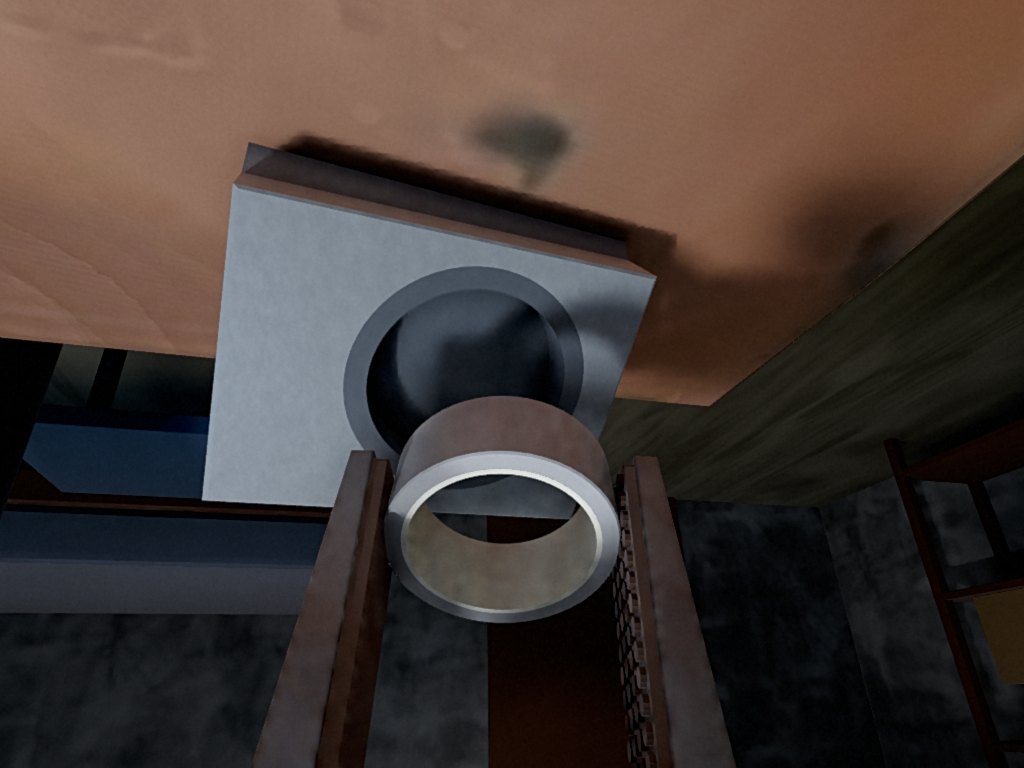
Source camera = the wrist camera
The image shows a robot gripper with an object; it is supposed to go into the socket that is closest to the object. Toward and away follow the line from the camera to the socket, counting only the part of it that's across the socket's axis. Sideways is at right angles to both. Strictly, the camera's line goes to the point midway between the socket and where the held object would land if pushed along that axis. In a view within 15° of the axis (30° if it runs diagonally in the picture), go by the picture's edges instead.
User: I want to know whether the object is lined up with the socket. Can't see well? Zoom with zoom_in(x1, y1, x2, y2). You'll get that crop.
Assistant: zoom_in(200, 220, 640, 660)
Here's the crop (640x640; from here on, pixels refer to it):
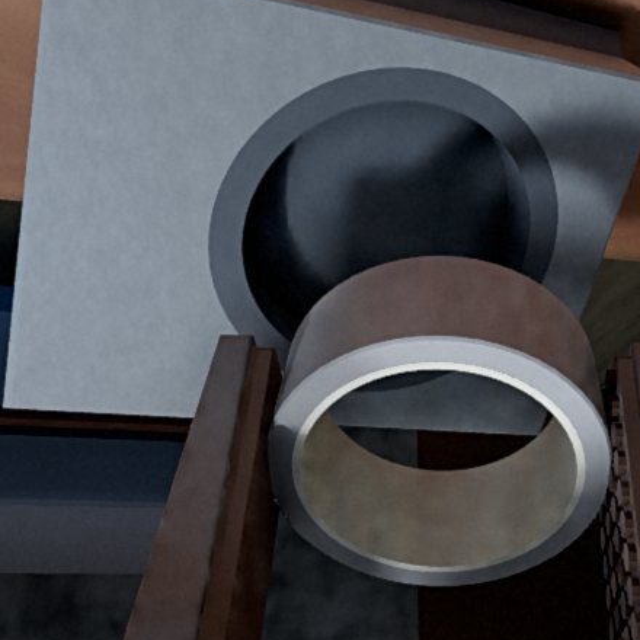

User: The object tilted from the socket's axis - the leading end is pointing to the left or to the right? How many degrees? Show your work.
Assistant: Leading end at (441, 383)
10 mm back along its center line: (440, 430)
If it were straight, that would be at (460, 423)
The difference has a component of 21.7 px to the left
At about 7.19 px/mm, that's 21.7 / 7.19 = 3.0 mm
Its back end leans asin(3.0 / 10) = 17° that way, so its leading end points to the right
Final answer: 17° right

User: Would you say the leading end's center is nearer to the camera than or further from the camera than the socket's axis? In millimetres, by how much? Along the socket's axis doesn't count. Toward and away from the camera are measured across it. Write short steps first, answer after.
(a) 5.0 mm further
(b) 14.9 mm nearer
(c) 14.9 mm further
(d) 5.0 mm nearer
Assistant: Leading end at (441, 383), socket at (392, 242)
Gap along the axis ≈ 19.0 mm
Pushed straight in, it lands at (411, 320)
Its miss has a component of 78.1 px further from the camera
Scale that way ≈ 5.25 px/mm
Offset = 78.1 / 5.25 = 14.9 mm
Final answer: c

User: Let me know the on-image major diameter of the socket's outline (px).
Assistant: 295

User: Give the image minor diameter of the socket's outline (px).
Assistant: 258

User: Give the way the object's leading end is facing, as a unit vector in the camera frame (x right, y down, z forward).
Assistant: [0.01, -0.53, 0.85]
